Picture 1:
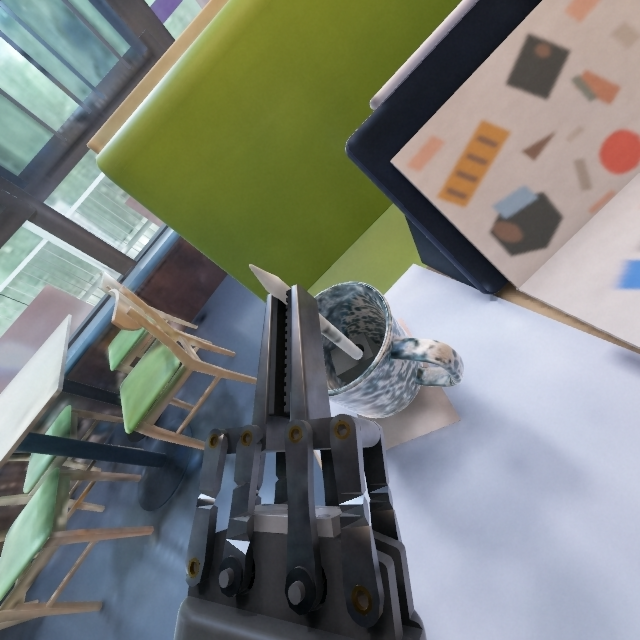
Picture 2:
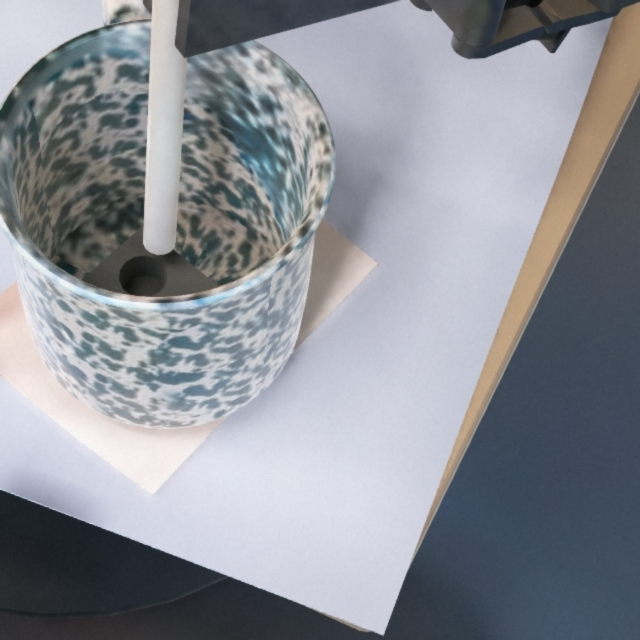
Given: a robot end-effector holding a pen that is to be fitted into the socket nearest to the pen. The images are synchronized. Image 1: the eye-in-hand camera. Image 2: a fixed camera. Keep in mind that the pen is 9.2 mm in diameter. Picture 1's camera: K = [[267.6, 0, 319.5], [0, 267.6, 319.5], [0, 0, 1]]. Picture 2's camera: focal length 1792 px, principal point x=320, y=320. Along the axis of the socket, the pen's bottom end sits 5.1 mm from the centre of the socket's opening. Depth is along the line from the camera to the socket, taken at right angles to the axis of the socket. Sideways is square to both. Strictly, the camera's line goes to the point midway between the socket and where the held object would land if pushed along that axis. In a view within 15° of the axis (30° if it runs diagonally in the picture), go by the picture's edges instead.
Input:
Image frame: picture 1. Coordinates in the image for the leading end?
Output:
x=358, y=355
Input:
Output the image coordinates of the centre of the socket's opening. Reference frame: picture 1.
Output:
x=357, y=350
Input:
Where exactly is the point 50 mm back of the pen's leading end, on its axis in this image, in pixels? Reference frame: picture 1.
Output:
x=330, y=331
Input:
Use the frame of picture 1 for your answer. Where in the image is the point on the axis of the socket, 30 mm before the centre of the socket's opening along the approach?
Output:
x=339, y=335
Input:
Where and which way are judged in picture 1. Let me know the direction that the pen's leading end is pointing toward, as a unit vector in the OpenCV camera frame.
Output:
[0.50, 0.43, 0.75]
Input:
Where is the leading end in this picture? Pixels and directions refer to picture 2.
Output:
x=159, y=246
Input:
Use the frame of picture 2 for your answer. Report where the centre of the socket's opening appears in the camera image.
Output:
x=143, y=276
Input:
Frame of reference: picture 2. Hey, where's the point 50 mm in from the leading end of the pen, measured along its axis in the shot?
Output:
x=165, y=129
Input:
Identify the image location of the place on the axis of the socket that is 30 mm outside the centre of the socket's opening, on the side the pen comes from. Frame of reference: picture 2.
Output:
x=140, y=219
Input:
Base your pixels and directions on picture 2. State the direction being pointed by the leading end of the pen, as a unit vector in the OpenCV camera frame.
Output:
[-0.10, 0.57, 0.81]
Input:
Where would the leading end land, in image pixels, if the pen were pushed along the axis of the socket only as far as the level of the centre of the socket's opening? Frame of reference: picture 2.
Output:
x=159, y=255
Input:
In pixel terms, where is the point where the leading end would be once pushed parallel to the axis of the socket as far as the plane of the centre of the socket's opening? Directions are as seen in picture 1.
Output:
x=361, y=357
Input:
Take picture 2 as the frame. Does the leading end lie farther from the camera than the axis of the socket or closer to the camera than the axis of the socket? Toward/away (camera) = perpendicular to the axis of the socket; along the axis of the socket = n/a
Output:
Farther
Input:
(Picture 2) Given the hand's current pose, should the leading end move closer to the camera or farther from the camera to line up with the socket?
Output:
Closer
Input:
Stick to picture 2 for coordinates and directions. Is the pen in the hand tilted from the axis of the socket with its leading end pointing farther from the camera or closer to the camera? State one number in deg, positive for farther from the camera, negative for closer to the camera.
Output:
-6
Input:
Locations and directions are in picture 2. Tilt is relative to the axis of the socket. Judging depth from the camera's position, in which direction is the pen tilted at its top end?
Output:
Away from the camera's position
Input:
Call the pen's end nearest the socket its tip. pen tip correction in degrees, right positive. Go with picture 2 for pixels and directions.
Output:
3
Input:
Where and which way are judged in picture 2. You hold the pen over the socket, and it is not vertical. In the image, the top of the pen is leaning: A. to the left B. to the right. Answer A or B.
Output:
B
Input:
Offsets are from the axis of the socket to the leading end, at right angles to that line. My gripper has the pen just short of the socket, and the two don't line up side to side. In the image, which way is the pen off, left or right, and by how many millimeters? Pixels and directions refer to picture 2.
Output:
Right, 5 mm
